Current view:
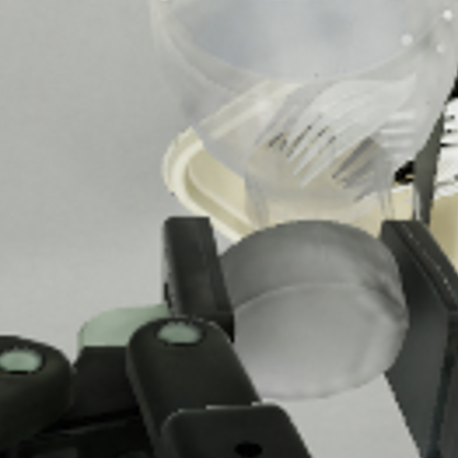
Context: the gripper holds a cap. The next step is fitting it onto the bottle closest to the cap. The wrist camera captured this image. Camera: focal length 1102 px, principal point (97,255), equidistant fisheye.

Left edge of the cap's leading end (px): (202,294)
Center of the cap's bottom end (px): (300,282)
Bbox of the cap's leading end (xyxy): [201, 216, 396, 341]
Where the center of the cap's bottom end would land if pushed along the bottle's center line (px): (297,208)

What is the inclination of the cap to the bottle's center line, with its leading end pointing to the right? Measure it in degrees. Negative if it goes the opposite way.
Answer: -5.7

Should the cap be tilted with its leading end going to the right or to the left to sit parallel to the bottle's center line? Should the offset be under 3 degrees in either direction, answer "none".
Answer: Right
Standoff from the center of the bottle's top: 14.6 mm
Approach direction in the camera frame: [0.09, -0.79, 0.61]
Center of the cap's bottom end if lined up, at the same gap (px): (324,293)

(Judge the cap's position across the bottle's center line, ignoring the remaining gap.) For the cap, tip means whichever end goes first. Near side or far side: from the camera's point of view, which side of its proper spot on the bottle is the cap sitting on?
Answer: Near side

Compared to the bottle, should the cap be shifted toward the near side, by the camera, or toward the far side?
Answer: Toward the far side, 2.9 mm.
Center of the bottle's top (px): (321,219)
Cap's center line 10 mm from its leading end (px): (308,336)
